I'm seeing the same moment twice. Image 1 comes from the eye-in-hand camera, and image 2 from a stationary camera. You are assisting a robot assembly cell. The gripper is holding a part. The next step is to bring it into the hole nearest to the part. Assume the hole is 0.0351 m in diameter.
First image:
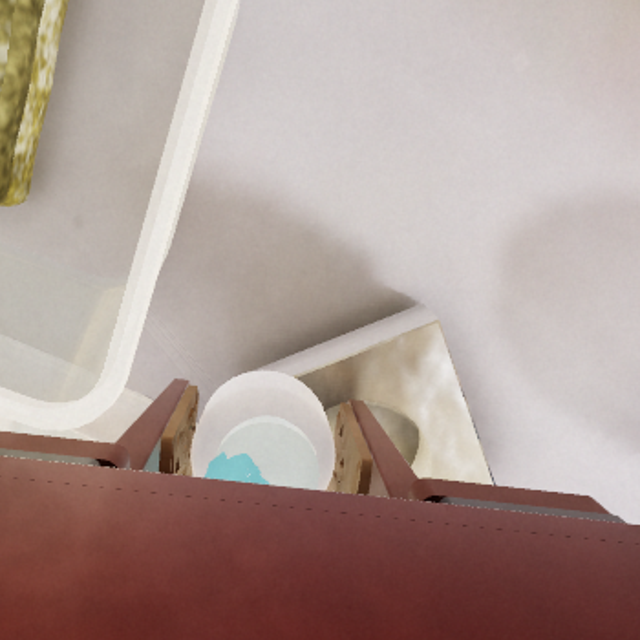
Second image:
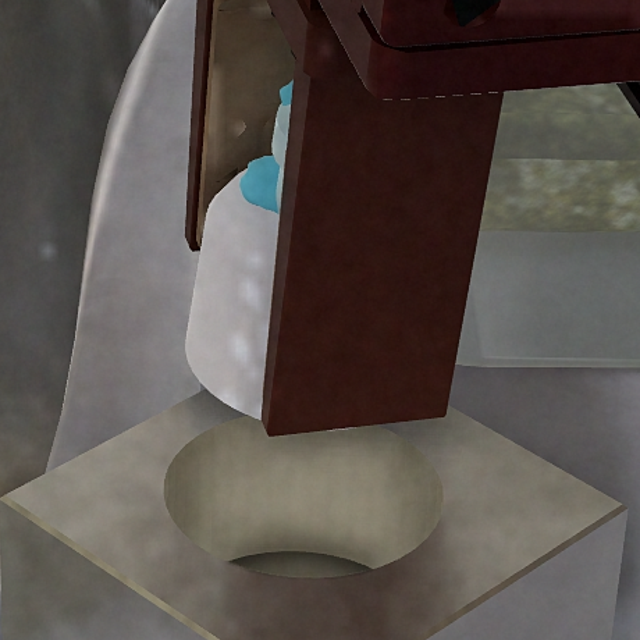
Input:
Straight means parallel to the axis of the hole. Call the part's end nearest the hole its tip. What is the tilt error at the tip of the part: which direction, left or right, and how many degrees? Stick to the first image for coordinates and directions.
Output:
Left, 4°
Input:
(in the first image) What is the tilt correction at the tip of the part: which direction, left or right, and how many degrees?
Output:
Right, 4°
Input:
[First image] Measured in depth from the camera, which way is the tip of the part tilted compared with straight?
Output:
Away from the camera
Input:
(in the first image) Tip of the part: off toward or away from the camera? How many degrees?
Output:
Away, 5°
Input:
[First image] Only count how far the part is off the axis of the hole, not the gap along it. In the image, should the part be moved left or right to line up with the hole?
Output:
Right
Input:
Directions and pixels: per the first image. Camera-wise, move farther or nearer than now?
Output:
Farther
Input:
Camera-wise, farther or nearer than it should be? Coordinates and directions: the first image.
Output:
Nearer
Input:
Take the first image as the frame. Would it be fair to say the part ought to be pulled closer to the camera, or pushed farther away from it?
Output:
pushed
